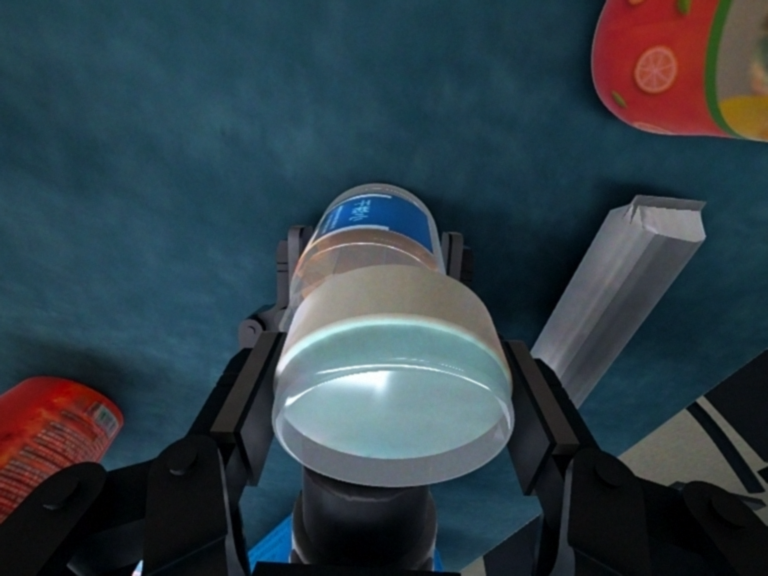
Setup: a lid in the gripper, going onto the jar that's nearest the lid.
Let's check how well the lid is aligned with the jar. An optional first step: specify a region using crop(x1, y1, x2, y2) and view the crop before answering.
crop(210, 100, 680, 570)
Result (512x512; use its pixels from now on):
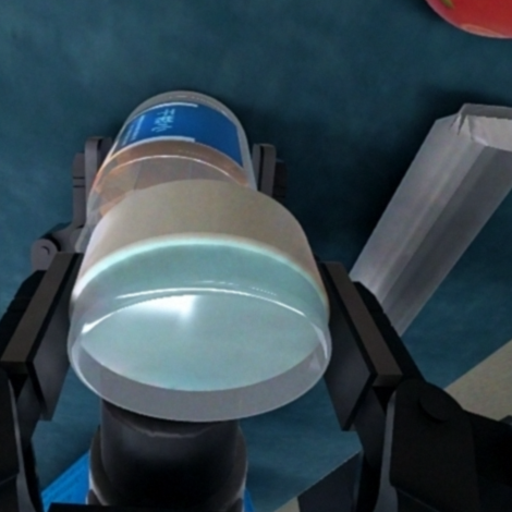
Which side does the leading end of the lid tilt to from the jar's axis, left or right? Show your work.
Leading end at (197, 268)
30 mm back along its center line: (198, 361)
If it were straight, that would be at (195, 357)
The difference has a component of 3.3 px right
At about 4.1 px/mm, that's 3.3 / 4.1 = 0.8 mm
Its rear end leans asin(0.8 / 30) = 2° that way, so its leading end points left
Final answer: left
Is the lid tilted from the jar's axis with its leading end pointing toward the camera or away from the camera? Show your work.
Leading end at (197, 268)
30 mm back along its center line: (198, 361)
If it were straight, that would be at (195, 357)
The difference has a component of 3.7 px away from the camera
At about 2.36 px/mm, that's 3.7 / 2.36 = 1.6 mm
Its rear end leans asin(1.6 / 30) = 3° that way, so its leading end points toward the camera
Final answer: toward
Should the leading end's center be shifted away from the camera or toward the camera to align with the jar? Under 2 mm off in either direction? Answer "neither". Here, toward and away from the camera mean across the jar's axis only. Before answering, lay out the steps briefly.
Leading end at (197, 268), jar at (169, 265)
Gap along the axis ≈ 4.1 mm
Pushed straight on, it lands at (198, 259)
Its miss has a component of 7.9 px toward the camera
Scale that way ≈ 2.24 px/mm
Offset = 7.9 / 2.24 = 3.5 mm
Final answer: away
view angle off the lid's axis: 48°
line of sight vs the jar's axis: 45°
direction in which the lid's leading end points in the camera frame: [0.01, -0.61, 0.79]
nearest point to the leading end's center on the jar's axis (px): (167, 274)
